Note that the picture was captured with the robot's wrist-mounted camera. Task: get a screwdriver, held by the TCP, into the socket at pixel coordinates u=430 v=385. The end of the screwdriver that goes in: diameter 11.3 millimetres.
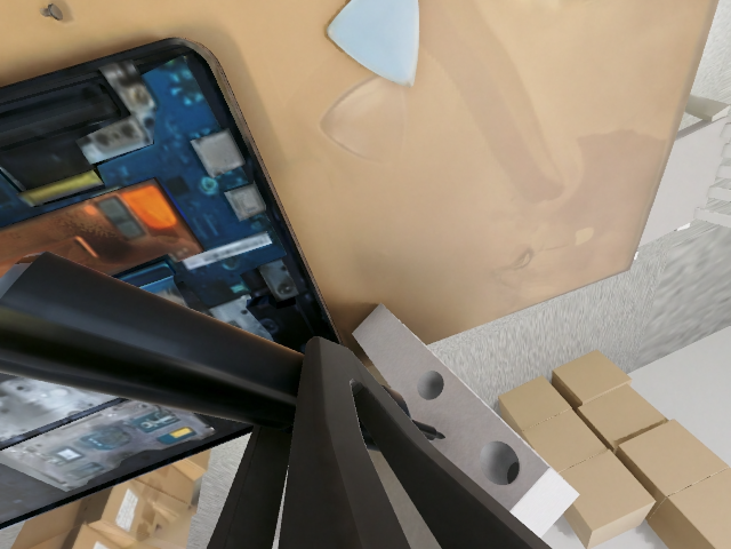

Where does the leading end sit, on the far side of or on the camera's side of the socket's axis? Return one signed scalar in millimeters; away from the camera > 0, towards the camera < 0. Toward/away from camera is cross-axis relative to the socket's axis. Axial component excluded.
-20.3
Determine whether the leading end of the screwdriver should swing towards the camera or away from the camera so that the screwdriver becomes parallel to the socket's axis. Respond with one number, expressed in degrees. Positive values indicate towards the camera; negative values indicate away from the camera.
0
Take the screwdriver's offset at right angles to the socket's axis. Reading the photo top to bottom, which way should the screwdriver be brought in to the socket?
Toward the top
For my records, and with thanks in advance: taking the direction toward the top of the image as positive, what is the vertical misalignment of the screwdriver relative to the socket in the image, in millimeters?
-14.2 mm
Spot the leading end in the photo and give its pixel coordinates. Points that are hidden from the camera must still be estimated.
(444, 437)
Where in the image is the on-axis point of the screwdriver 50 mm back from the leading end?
(359, 411)
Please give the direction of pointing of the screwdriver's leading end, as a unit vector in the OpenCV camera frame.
[0.66, 0.47, 0.59]
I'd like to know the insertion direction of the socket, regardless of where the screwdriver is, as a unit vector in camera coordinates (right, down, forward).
[0.59, 0.58, 0.56]
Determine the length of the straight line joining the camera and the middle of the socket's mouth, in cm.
15.5 cm
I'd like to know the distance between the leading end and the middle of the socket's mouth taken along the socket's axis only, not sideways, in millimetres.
3.9 mm
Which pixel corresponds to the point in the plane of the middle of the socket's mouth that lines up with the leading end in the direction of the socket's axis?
(448, 439)
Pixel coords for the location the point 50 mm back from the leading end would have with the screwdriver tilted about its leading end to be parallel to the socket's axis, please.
(371, 391)
